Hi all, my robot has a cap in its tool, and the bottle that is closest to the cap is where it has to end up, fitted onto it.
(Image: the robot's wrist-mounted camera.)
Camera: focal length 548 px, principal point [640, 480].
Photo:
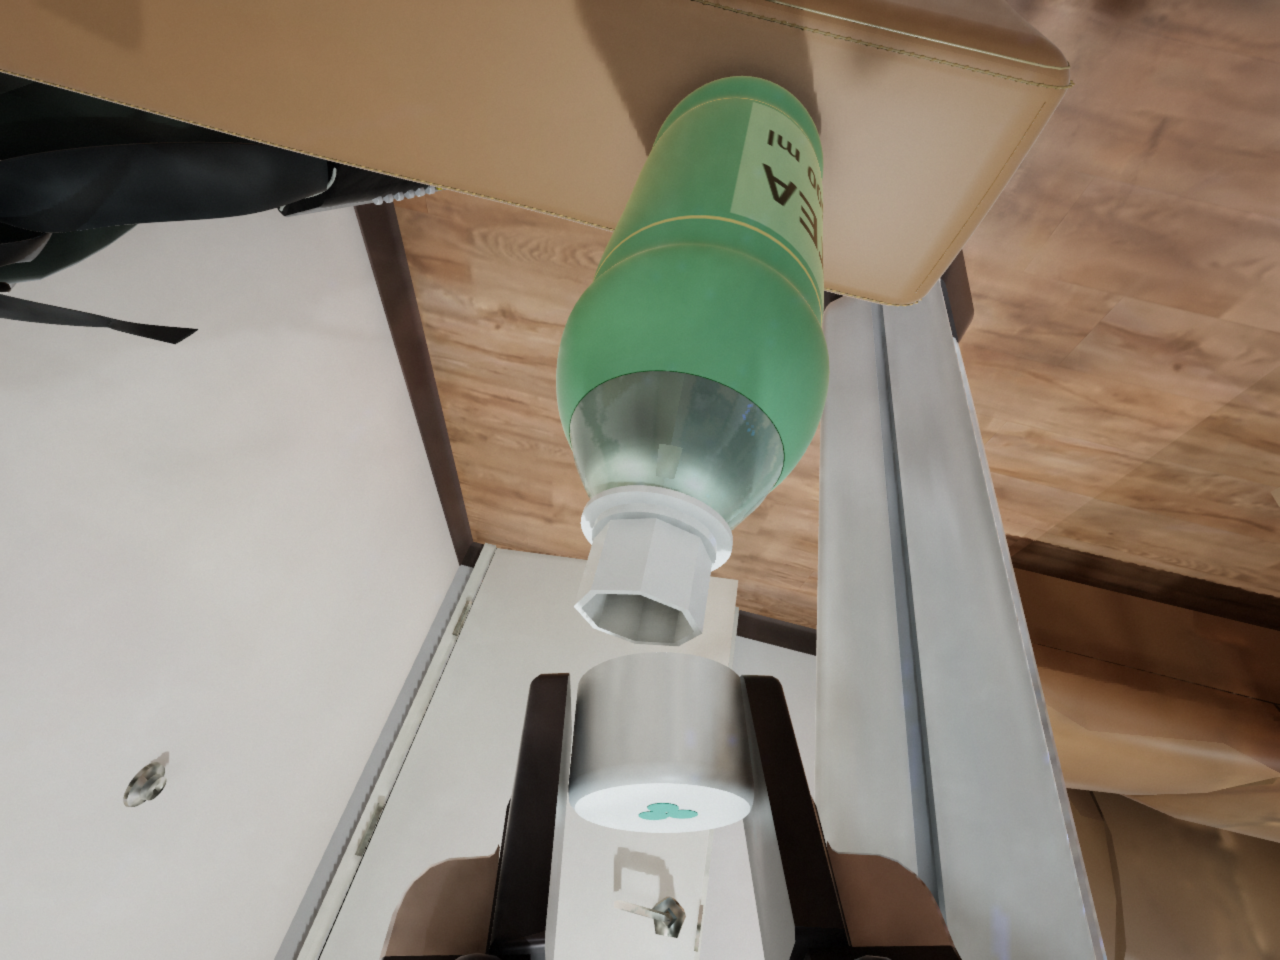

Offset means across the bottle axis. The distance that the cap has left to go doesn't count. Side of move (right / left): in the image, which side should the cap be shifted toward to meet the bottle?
Left
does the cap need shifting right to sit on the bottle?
no
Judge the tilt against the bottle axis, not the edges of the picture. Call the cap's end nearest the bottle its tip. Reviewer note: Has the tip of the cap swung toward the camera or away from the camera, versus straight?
The tip has swung 8° away from the camera.
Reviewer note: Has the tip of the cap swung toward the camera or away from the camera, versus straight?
The tip has swung 8° away from the camera.
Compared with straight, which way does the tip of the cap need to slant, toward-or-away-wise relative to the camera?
Toward the camera
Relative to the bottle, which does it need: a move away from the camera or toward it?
toward
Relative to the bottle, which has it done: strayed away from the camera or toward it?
away
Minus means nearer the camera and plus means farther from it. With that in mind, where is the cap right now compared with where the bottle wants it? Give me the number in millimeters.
+3.7 mm
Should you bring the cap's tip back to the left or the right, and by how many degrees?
The right, 11°
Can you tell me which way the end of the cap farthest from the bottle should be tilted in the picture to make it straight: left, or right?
Left
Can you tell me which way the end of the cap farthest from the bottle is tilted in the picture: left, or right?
Right
